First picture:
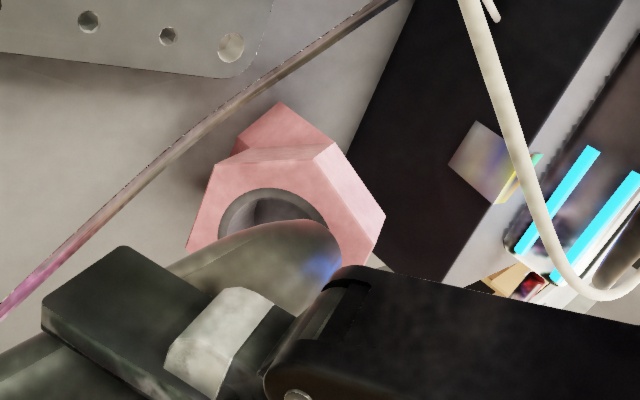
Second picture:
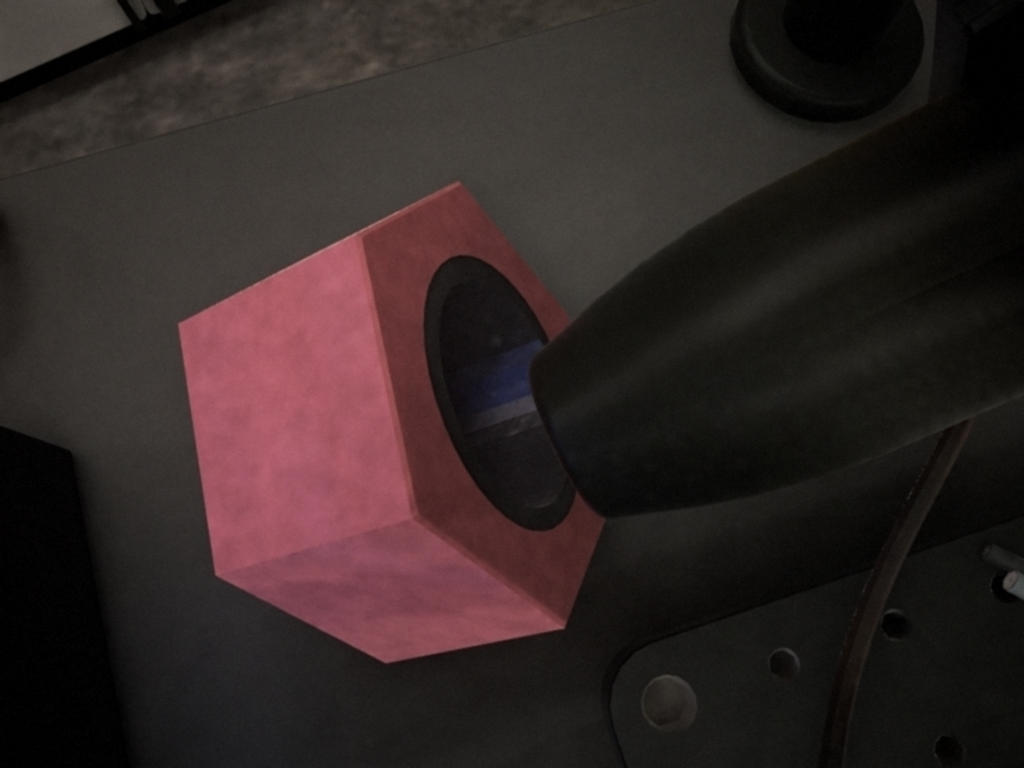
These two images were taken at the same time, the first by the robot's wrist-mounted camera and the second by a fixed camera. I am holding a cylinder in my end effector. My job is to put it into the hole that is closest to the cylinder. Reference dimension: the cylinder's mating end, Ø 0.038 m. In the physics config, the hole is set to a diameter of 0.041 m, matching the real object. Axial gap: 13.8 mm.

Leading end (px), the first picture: (313, 250)
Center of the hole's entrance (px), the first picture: (274, 247)
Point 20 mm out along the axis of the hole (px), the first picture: (255, 267)
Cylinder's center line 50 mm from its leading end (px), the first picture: (217, 321)
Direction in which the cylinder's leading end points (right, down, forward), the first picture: [0.51, -0.30, 0.81]
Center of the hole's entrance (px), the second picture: (510, 389)
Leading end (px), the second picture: (561, 441)
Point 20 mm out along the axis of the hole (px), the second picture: (616, 352)
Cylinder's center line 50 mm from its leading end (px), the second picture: (900, 283)
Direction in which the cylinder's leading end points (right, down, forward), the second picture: [-0.88, 0.43, 0.18]
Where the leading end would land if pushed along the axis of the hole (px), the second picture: (481, 466)
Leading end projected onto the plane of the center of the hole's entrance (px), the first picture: (322, 237)

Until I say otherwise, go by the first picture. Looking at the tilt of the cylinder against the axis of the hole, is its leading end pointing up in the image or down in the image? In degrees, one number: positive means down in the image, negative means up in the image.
-3

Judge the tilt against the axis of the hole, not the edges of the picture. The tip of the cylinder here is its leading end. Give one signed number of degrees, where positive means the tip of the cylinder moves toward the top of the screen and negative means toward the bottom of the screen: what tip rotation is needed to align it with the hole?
-3

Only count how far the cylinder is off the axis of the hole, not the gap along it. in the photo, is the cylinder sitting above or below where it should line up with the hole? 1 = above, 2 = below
1

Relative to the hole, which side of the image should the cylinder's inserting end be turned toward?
Left

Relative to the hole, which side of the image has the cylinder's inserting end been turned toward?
Right
